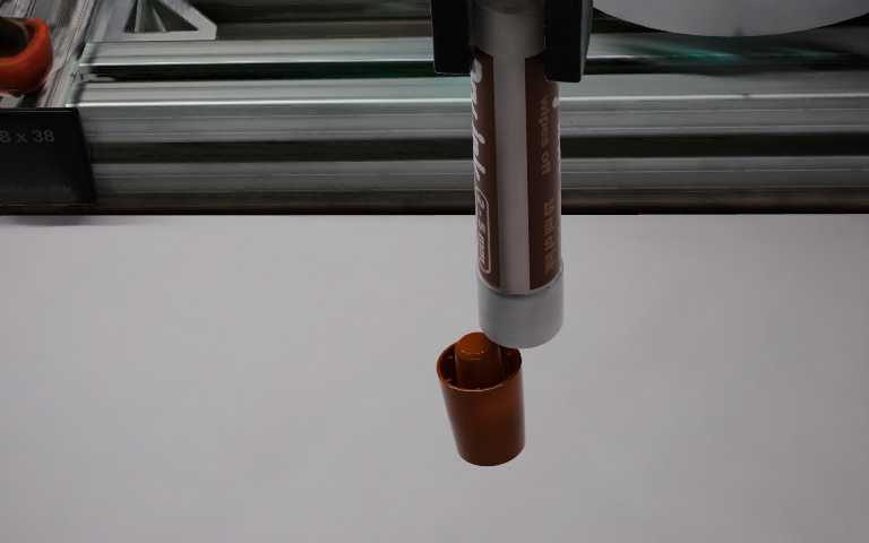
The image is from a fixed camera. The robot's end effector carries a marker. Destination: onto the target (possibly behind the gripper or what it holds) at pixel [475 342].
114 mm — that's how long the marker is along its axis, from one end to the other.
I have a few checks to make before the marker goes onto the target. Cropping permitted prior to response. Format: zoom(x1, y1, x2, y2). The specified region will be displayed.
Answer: zoom(430, 180, 670, 420)
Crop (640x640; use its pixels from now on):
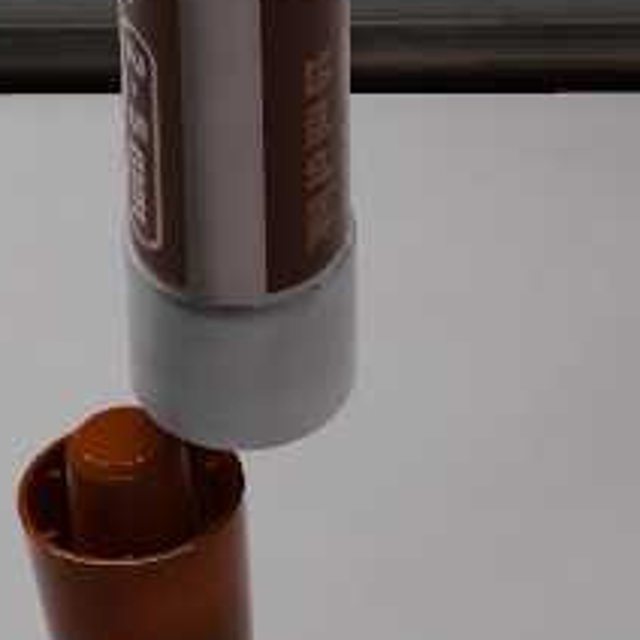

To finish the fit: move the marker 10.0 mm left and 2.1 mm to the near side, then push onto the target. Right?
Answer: Not yet. Tilt the marker's rear end 4.0 deg left and 7.8 deg to the far side, pivoting on its leading end. Then make that move, and slide it straight on.

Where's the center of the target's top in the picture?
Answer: (122,435)

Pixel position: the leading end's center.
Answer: (242,368)

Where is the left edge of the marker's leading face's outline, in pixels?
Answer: (128,378)

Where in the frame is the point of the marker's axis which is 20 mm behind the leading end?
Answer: (238,190)

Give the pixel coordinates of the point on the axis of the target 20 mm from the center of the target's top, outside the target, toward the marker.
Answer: (94,236)

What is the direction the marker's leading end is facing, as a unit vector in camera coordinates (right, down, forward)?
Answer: [0.03, 0.69, 0.72]

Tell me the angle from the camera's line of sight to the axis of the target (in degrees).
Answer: 50.2

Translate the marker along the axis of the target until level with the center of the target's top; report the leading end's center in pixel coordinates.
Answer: (247,400)

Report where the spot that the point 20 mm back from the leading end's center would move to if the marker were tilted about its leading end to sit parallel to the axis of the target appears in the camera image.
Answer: (216,168)
